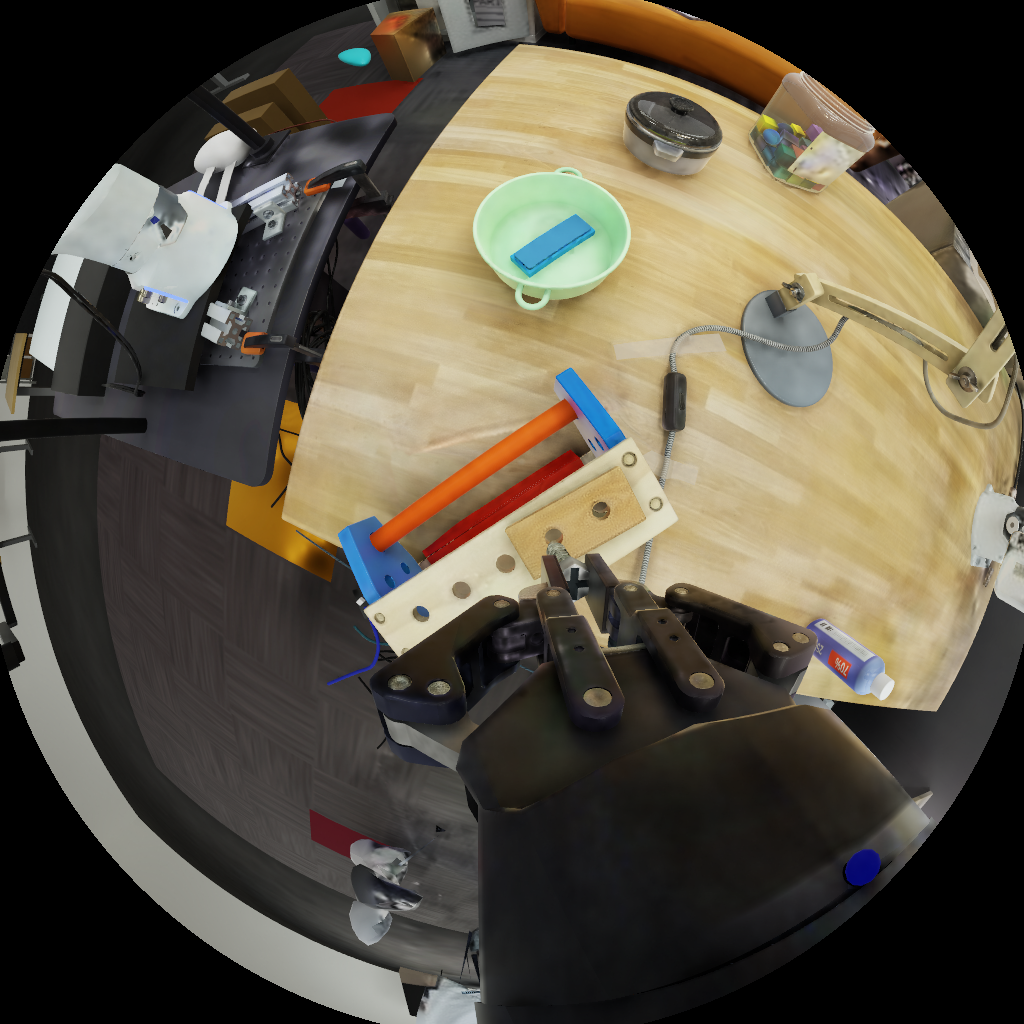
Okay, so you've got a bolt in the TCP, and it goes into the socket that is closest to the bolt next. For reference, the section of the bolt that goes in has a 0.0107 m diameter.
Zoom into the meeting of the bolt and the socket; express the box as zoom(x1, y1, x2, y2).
zoom(500, 490, 600, 590)
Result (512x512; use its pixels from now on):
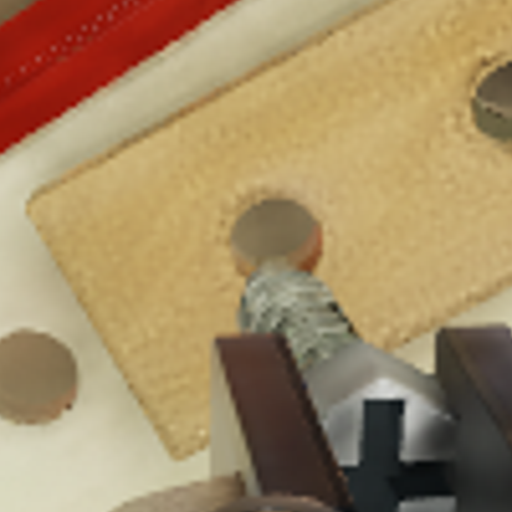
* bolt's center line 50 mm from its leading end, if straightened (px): (290, 433)
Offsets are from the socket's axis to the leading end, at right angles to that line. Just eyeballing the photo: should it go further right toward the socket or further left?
It should go further right.
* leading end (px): (273, 290)
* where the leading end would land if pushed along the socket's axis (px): (265, 223)
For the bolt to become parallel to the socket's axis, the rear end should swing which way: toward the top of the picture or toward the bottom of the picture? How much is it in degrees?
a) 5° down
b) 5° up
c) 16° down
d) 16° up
b
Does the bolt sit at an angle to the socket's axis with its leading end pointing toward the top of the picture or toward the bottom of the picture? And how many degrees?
up, 5°
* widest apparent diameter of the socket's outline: 92 px
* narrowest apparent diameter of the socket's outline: 89 px
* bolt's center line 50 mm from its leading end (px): (376, 477)
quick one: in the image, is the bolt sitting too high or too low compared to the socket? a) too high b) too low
a
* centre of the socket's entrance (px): (276, 243)
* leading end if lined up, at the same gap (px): (285, 312)
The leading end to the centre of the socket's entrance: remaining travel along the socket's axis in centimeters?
Unclear from nearly end-on: about 1.80 to 4.30 cm. A look from the side would help.
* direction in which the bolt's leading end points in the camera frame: [-0.08, -0.24, 0.97]
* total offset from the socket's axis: 0.30 cm
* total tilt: 10°
